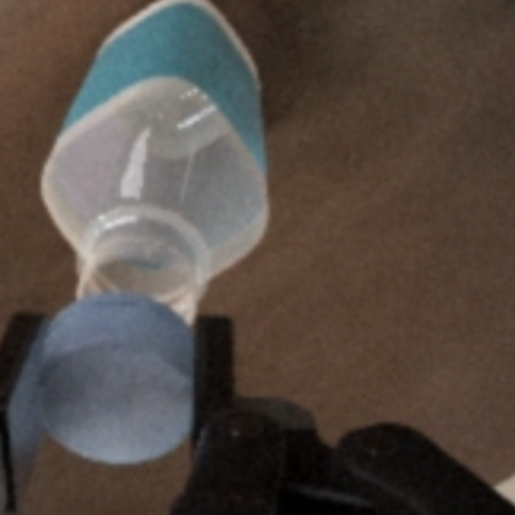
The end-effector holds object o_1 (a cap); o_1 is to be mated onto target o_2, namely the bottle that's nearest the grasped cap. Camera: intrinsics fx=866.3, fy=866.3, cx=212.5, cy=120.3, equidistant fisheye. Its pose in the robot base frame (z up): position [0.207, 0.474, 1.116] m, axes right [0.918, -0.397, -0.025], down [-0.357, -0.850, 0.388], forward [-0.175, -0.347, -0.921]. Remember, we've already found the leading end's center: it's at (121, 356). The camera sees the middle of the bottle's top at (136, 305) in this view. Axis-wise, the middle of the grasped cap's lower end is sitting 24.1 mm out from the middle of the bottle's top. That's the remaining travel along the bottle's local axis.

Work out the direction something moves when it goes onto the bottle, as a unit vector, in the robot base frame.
[0.00, 0.00, -1.00]
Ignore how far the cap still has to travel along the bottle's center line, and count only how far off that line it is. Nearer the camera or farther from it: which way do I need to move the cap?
Farther from it.
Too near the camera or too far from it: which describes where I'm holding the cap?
Too near the camera.
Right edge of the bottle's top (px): (196, 315)
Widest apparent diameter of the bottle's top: 120 px
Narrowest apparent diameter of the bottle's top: 96 px
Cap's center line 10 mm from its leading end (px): (117, 388)
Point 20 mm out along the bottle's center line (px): (126, 361)
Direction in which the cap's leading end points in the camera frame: [-0.01, -0.35, 0.93]
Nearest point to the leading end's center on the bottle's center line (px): (124, 373)
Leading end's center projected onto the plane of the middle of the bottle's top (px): (134, 288)
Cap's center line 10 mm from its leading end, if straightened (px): (115, 389)
